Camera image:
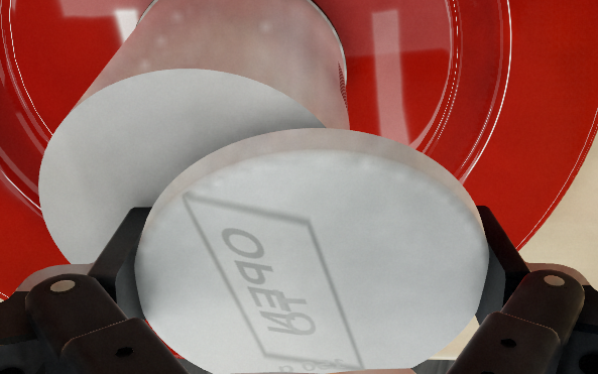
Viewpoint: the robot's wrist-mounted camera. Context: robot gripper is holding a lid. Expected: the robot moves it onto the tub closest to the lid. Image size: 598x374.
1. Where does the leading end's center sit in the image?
(317, 263)
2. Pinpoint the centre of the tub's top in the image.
(203, 209)
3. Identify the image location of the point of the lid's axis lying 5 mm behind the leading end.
(318, 280)
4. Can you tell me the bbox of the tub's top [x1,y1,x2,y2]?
[37, 68, 356, 320]
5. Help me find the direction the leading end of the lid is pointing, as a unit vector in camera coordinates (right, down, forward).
[-0.10, -0.58, 0.81]
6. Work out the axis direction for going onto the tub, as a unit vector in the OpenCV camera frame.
[-0.10, -0.48, 0.87]
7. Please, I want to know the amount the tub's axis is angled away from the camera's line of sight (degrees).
36.5°
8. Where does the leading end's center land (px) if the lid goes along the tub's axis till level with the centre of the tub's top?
(317, 234)
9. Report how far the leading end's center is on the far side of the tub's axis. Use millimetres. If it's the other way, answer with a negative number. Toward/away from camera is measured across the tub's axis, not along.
5
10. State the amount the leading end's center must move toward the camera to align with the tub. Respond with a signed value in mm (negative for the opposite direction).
5
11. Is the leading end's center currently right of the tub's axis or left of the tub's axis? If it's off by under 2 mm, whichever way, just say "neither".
Right
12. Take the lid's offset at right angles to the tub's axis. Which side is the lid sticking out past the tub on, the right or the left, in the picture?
right
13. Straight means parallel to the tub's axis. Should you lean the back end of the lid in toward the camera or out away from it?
toward
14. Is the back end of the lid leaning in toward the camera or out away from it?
away
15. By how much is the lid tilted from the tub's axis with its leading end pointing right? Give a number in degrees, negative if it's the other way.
-0.8
